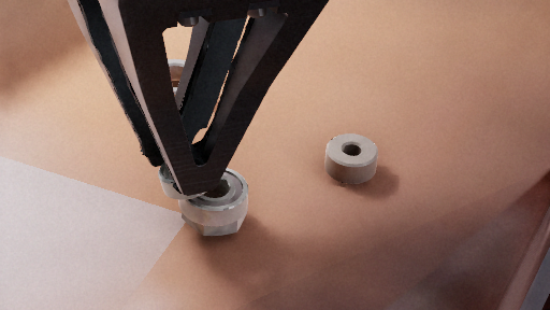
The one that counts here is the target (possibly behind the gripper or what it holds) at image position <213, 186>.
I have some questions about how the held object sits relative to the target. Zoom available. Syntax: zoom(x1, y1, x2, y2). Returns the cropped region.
zoom(80, 100, 290, 310)
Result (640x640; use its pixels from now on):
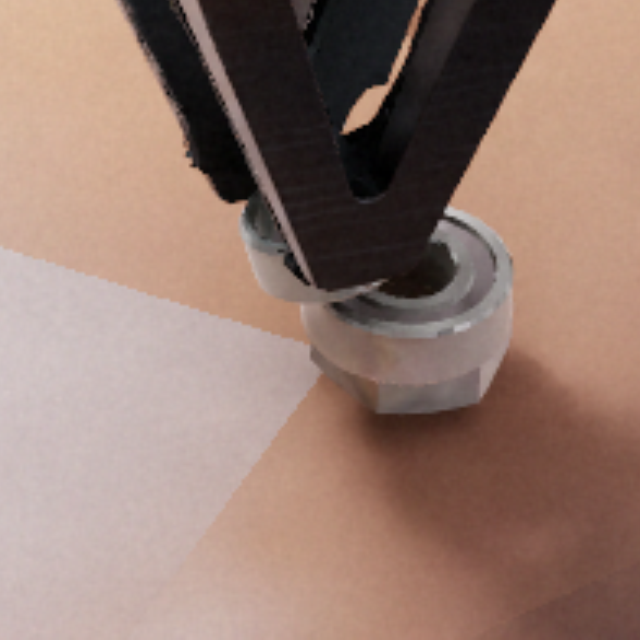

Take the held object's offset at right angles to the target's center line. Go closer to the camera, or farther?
Farther.

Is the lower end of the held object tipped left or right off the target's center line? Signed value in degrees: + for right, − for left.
18

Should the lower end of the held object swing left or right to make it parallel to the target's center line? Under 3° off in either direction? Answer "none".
left

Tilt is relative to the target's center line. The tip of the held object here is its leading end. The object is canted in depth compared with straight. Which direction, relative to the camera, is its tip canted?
Toward the camera
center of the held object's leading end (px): (340, 255)
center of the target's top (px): (408, 263)
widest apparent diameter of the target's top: 212 px
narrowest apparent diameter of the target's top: 135 px
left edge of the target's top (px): (301, 259)
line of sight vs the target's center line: 50°
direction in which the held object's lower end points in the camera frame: [0.26, 0.81, 0.53]
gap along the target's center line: 0.004 m
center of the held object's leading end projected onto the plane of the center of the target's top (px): (339, 287)
